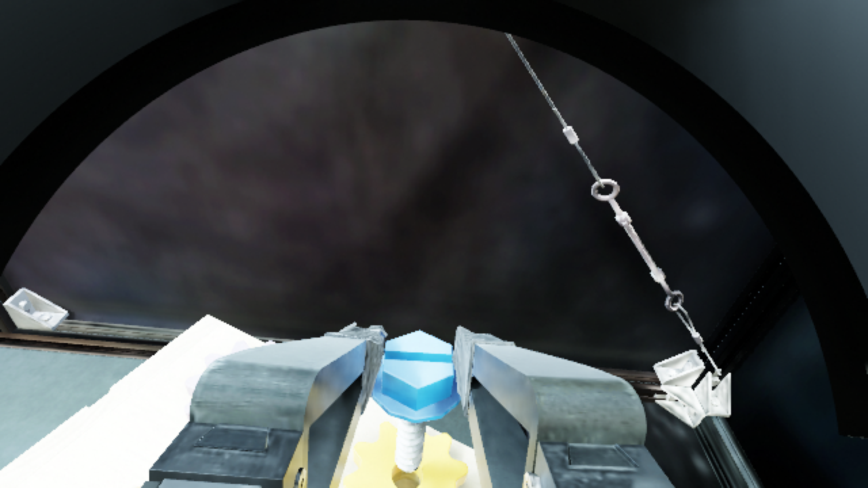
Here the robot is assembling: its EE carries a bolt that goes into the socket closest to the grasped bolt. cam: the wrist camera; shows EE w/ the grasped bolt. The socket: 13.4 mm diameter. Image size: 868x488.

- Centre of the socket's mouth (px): (407, 474)
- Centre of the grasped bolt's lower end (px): (408, 459)
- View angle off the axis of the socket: 26.0°
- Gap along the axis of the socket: 12.5 mm
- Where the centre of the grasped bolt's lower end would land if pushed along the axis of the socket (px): (406, 474)
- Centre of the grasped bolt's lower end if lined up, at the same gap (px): (409, 459)
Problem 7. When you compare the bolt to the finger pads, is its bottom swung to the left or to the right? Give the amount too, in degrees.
Right, 0.1°
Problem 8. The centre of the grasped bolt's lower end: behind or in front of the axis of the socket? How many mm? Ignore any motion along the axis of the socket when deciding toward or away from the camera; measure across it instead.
Behind, 0.1 mm
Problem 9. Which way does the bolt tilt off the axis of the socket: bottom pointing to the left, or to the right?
Right
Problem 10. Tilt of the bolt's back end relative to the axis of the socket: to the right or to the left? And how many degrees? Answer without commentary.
Left, 2.2°
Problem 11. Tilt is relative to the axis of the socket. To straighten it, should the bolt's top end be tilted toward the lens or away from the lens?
Toward the lens, 5.3 degrees.
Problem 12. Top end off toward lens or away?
away
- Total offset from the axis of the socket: 0.5 mm
